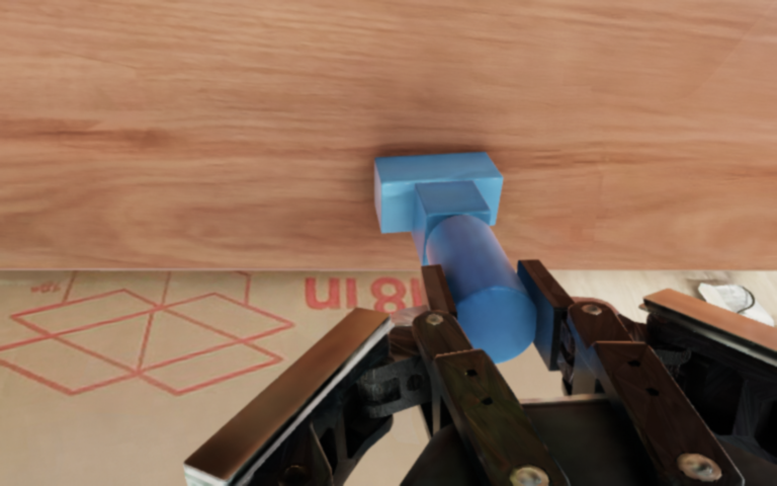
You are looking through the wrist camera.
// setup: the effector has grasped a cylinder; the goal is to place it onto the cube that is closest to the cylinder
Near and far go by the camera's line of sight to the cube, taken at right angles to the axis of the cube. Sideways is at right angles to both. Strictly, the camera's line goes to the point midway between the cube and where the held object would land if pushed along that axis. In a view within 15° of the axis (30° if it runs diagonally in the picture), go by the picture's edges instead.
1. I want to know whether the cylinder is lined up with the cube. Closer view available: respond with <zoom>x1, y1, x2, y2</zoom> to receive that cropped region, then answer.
<zoom>300, 150, 570, 420</zoom>
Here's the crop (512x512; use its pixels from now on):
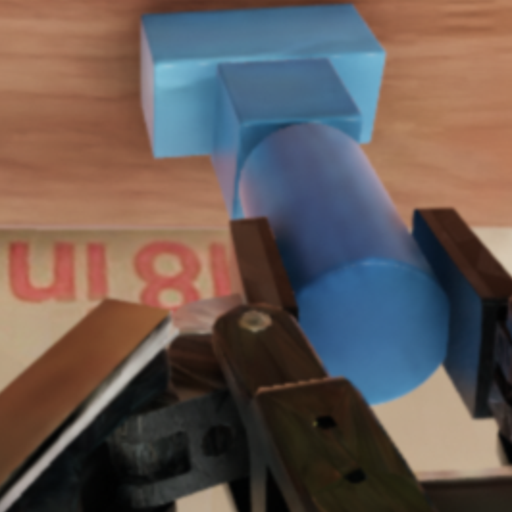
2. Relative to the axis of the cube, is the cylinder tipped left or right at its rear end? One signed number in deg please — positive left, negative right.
1.1
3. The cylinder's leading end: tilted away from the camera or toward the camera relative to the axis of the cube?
Away
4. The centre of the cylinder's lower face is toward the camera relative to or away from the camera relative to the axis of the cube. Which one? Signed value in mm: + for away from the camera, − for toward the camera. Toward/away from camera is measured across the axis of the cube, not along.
-2.5
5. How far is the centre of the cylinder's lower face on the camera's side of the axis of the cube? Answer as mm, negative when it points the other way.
2.5
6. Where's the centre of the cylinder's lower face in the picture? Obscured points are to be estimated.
(304, 183)
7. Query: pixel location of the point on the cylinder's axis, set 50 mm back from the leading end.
(351, 302)
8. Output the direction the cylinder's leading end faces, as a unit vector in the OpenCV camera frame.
[-0.03, -0.41, 0.91]
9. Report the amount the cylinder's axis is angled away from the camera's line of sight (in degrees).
26.8°
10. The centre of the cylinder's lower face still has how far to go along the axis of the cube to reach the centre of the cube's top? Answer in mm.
7.0 mm
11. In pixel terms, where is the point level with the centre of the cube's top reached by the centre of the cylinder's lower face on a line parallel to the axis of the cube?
(296, 165)
